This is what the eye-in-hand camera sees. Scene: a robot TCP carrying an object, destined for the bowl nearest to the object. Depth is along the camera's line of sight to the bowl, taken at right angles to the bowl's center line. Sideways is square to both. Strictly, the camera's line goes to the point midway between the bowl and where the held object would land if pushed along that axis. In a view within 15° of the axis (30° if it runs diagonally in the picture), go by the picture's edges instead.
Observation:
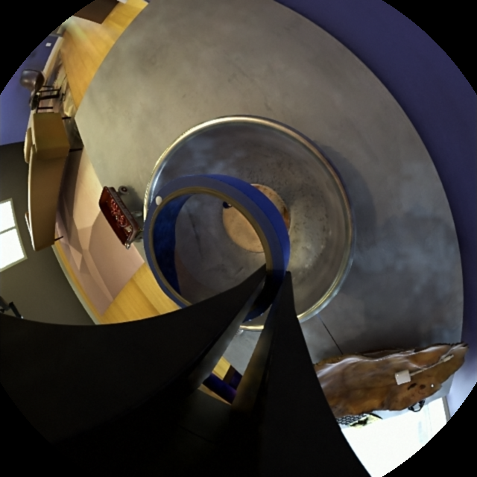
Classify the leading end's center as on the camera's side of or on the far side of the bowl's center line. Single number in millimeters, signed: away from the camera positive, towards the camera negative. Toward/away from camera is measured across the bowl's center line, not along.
-7.2
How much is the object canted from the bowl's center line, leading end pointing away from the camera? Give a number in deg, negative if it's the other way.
0
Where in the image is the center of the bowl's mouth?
(228, 241)
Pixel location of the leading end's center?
(218, 246)
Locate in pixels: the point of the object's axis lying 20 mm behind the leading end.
(202, 258)
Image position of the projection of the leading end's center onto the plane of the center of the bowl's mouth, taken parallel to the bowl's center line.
(233, 234)
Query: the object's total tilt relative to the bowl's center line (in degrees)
1 degree
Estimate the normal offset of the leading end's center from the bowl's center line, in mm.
7.5 mm
